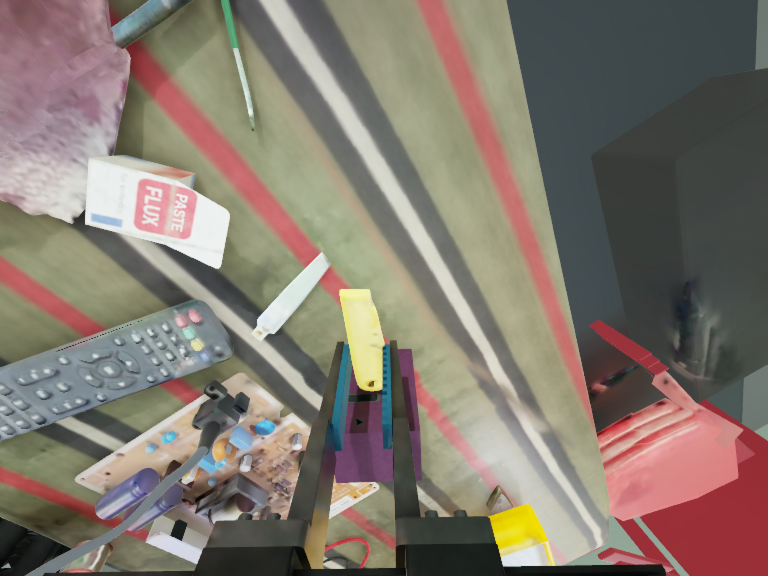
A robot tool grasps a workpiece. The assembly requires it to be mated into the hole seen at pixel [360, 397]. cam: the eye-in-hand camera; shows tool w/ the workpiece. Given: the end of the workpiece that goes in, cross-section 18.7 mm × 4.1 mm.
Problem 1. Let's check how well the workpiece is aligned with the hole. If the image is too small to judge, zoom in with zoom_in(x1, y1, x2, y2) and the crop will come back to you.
zoom_in(280, 280, 440, 440)
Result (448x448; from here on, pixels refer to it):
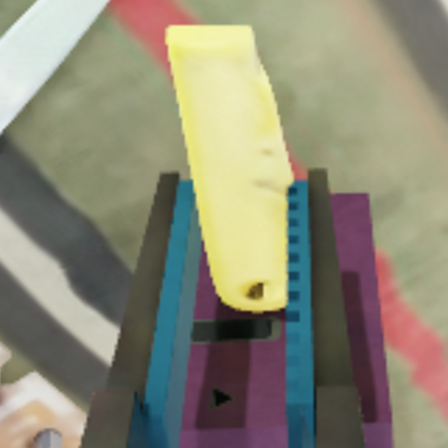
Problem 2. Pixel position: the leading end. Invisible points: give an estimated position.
[262, 304]
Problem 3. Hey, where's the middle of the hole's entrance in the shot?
[226, 330]
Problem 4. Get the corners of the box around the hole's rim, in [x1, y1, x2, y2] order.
[179, 318, 272, 342]
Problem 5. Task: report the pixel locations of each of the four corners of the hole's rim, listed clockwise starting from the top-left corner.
[182, 322], [272, 318], [271, 338], [179, 342]
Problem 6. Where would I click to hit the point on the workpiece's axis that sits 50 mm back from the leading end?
[239, 177]
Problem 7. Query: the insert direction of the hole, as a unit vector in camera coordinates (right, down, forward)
[0.07, 0.90, 0.44]
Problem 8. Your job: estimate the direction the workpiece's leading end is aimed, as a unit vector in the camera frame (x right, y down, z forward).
[0.06, 0.69, 0.72]
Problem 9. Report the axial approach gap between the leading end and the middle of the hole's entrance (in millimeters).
6.5 mm
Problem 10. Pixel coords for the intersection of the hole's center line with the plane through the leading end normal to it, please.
[223, 308]
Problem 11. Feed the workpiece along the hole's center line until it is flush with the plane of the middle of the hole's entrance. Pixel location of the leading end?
[264, 326]
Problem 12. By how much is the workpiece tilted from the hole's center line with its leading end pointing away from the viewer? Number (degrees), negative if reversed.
19.6
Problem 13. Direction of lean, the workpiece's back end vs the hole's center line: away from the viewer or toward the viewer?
toward
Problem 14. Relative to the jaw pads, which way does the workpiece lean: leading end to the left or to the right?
right
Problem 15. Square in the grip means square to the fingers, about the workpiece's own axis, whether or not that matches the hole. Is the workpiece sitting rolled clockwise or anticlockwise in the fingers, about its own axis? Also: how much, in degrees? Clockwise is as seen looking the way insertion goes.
anticlockwise, 1.0°
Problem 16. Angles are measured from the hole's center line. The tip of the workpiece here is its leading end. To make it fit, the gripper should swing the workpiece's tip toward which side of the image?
Left
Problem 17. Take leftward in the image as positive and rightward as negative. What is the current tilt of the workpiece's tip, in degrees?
-2.1°
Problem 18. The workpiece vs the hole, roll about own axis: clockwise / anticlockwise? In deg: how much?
anticlockwise, 1.0°
